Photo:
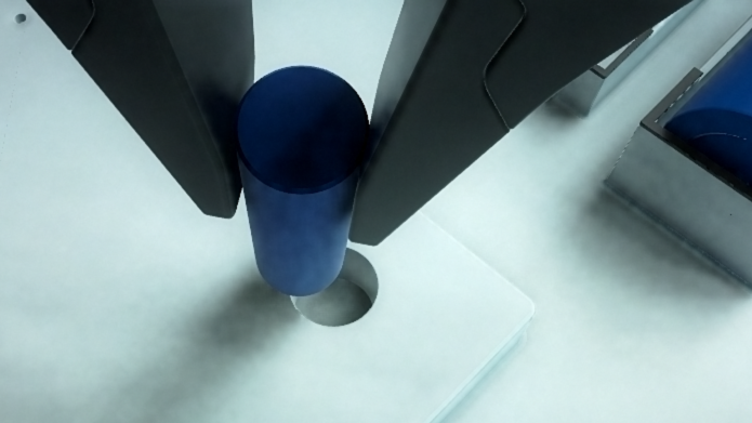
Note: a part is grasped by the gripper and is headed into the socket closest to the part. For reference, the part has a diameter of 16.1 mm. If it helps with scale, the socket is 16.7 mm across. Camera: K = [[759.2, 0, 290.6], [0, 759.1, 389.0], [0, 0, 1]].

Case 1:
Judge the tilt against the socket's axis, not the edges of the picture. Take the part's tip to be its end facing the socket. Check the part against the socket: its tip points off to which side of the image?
Left

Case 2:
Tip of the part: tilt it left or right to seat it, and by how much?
Right by 2°

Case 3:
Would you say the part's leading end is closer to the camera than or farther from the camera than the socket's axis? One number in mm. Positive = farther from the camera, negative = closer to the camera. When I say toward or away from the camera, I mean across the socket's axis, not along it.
2.7

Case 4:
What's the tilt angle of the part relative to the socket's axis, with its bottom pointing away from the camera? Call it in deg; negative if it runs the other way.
11

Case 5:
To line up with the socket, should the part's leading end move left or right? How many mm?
Right, 6.0 mm

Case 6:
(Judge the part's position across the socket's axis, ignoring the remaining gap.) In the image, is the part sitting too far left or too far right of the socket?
Left

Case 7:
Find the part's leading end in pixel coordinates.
(299, 254)

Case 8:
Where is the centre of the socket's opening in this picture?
(333, 285)

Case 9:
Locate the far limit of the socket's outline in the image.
(331, 245)

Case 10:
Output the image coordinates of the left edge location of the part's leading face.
(255, 255)

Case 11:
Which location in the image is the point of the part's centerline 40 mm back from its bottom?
(300, 160)

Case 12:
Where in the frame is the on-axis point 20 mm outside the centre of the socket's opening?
(333, 231)

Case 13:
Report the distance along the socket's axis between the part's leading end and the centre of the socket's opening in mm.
8.0 mm

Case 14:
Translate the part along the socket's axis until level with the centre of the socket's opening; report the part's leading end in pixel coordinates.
(301, 274)
